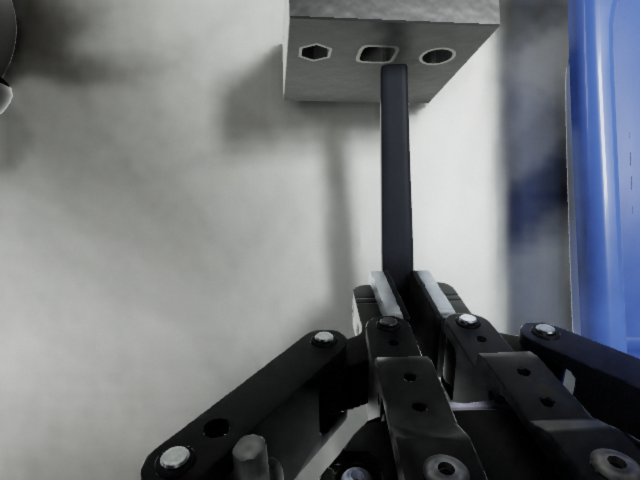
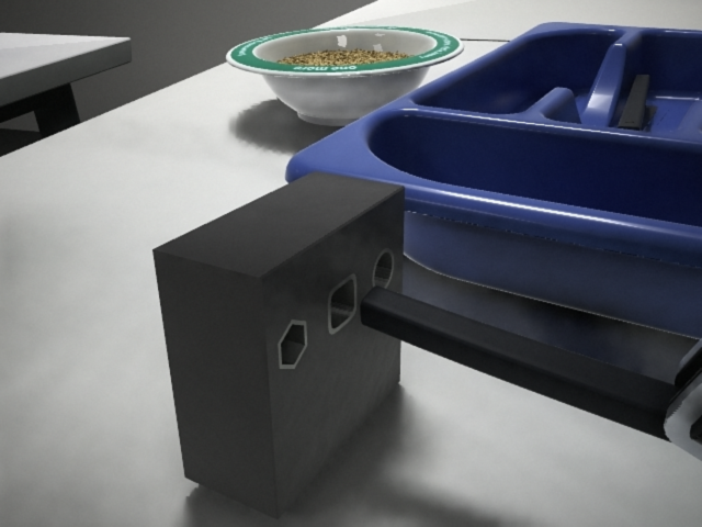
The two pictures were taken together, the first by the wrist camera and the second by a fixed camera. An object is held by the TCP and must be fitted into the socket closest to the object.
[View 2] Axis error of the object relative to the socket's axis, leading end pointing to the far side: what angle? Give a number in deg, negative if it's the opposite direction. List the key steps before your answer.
Leading end at (367, 304)
50 mm back along its center line: (554, 367)
If it were straight, that would be at (556, 354)
The difference has a component of 1.9 px to the far side
At about 0.72 px/mm, that's 1.9 / 0.72 = 2.6 mm
Its back end leans asin(2.6 / 50) = 3° that way, so its leading end points to the near side
Answer: -3
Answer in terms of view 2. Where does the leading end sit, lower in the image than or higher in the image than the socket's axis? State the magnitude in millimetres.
Higher, 1.5 mm
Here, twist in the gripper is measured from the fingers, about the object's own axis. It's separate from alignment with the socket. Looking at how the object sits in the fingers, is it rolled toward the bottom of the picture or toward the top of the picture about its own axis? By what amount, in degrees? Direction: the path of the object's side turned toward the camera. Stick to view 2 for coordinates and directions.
Down, 4°
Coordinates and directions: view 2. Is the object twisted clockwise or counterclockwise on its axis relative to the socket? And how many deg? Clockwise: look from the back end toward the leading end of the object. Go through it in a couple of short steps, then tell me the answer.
Across its leading end, its midline runs from (367, 291) to (367, 316)
Matched to the socket, that would run from (368, 290) to (366, 318)
So it's rolled about 9° counterclockwise
Answer: Counterclockwise, 9°
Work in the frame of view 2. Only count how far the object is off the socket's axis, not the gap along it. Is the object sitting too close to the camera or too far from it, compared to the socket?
Too far
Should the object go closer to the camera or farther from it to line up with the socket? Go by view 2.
Closer
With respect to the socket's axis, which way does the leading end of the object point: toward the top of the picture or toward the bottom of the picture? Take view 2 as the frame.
Up
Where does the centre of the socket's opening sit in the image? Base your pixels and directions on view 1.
(377, 54)
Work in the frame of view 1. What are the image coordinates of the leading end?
(393, 67)
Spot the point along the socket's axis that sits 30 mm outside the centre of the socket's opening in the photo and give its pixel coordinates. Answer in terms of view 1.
(379, 135)
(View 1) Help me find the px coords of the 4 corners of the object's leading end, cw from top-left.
(381, 63), (408, 62), (405, 71), (379, 72)
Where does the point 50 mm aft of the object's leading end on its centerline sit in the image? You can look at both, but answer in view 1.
(396, 202)
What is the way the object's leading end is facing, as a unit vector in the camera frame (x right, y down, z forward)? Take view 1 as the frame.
[-0.02, -1.00, -0.01]
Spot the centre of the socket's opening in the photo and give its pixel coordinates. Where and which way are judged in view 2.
(342, 304)
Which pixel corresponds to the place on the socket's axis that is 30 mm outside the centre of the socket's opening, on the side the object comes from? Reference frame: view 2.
(450, 332)
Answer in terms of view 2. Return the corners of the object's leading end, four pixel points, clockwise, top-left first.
(376, 281), (375, 306), (358, 327), (358, 302)
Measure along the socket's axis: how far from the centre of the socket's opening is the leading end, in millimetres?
3.7 mm
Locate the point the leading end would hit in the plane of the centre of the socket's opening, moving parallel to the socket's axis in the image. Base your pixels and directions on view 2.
(355, 301)
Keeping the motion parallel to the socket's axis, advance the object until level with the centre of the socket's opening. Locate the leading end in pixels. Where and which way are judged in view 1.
(393, 58)
